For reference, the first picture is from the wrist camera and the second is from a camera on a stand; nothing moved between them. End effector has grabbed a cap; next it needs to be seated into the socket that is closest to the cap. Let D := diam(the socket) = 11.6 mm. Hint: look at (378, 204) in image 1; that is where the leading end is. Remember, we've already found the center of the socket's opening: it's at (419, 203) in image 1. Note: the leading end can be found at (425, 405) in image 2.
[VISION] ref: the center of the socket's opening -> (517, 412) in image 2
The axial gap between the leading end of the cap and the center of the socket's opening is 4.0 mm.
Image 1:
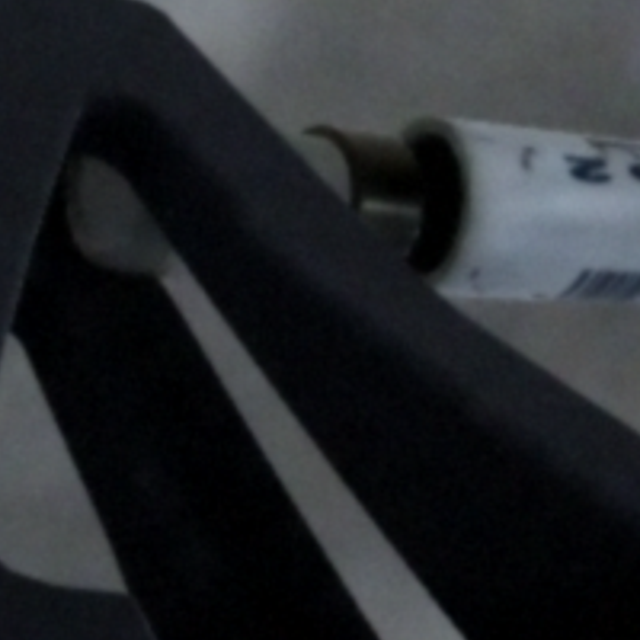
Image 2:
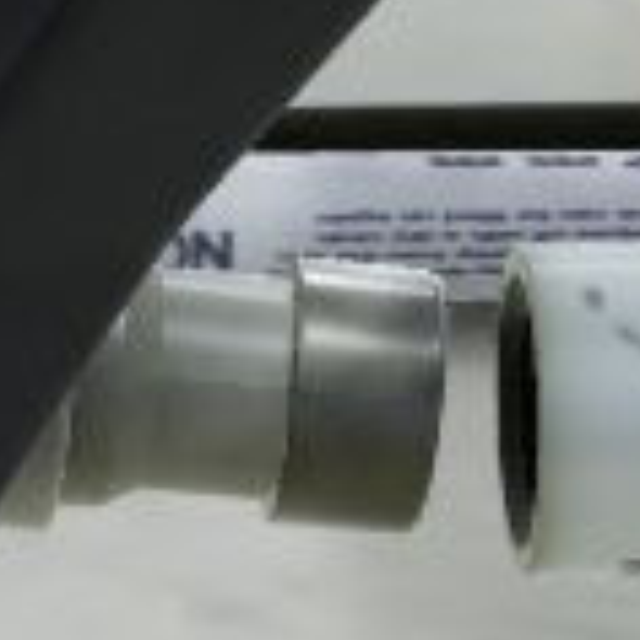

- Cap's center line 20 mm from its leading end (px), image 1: (159, 182)
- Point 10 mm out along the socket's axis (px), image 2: (284, 416)
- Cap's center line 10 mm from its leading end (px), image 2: (191, 382)
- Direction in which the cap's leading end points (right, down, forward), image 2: [0.97, 0.09, 0.24]
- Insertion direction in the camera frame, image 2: [0.98, -0.03, 0.21]
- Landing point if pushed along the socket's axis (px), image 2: (518, 403)
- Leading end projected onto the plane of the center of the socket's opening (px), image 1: (421, 208)
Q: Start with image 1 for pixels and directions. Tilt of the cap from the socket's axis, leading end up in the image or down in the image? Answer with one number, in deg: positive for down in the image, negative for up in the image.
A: -1
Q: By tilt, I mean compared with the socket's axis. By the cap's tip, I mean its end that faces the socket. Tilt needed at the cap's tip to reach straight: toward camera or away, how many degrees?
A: Toward, 7°
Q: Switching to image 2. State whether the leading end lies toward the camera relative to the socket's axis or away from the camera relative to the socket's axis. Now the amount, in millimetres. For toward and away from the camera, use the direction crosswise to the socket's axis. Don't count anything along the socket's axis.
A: Toward, 0.4 mm
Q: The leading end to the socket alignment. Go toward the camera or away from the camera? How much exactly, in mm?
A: Away, 0.4 mm
